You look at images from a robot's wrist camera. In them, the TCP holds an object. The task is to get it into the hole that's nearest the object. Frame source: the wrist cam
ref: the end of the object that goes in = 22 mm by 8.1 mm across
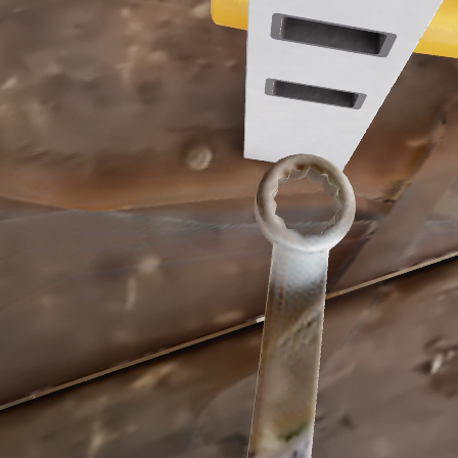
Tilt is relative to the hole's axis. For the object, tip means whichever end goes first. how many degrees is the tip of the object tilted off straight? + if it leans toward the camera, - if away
-3°
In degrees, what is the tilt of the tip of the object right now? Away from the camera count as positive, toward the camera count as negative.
+3°
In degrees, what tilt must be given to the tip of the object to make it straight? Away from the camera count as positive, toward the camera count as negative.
-3°
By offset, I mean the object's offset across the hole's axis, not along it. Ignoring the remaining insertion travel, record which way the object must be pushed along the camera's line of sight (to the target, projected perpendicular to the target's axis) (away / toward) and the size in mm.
Toward, 6 mm
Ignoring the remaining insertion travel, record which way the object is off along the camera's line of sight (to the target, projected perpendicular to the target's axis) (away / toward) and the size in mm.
Away, 6 mm
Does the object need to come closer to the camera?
Yes.
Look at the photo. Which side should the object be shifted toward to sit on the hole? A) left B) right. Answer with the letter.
B
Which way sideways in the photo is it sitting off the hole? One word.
left
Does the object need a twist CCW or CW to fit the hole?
It needs a 3° twist CCW.
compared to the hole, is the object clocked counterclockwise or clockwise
clockwise
